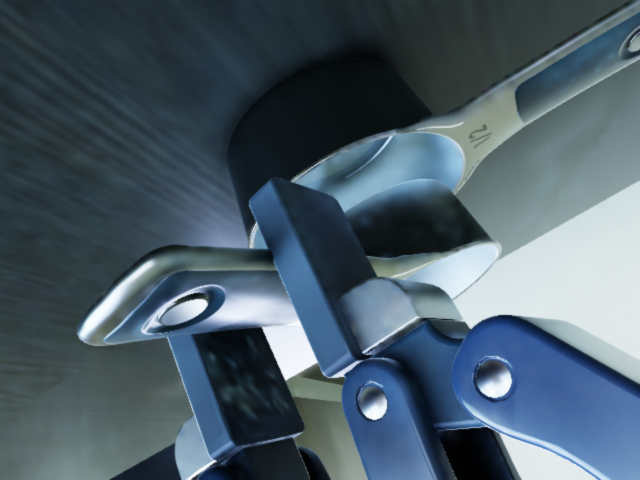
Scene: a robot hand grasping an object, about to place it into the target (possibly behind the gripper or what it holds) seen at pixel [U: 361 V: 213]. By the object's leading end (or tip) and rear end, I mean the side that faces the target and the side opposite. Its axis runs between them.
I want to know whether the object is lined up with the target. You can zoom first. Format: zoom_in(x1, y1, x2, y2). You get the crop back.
zoom_in(230, 50, 570, 390)
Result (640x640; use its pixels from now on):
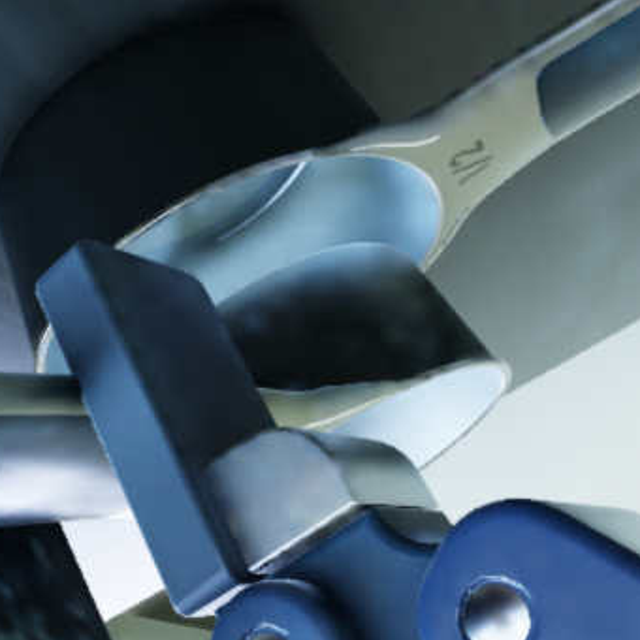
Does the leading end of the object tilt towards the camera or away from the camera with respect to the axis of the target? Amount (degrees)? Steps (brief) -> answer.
If it were straight, the object would be seen about 66° from end-on
It's seen about 69° from end-on
Its rear end leans 69 - 66 = 3° away from the camera, so its leading end points towards the camera
=> Towards, 3°
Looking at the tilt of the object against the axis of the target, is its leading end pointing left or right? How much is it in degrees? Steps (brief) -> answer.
Leading end at (266, 343)
10 mm back along its center line: (297, 392)
If it were straight, that would be at (293, 393)
The difference has a component of 3.8 px right
At about 6.2 px/mm, that's 3.8 / 6.2 = 0.6 mm
Its rear end leans asin(0.6 / 10) = 3° that way, so its leading end points left
=> Left, 3°
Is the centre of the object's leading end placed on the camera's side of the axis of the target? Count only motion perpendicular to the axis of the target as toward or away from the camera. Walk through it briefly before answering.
Leading end at (266, 343), target at (246, 308)
Gap along the axis ≈ 4.8 mm
Pushed straight in, it lands at (254, 320)
Its miss has a component of 14.3 px away from the camera
Scale that way ≈ 2.67 px/mm
Offset = 14.3 / 2.67 = 5.4 mm
=> No
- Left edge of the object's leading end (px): (130, 426)
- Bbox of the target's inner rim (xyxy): [45, 157, 437, 425]
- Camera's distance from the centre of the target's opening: 17.9 cm
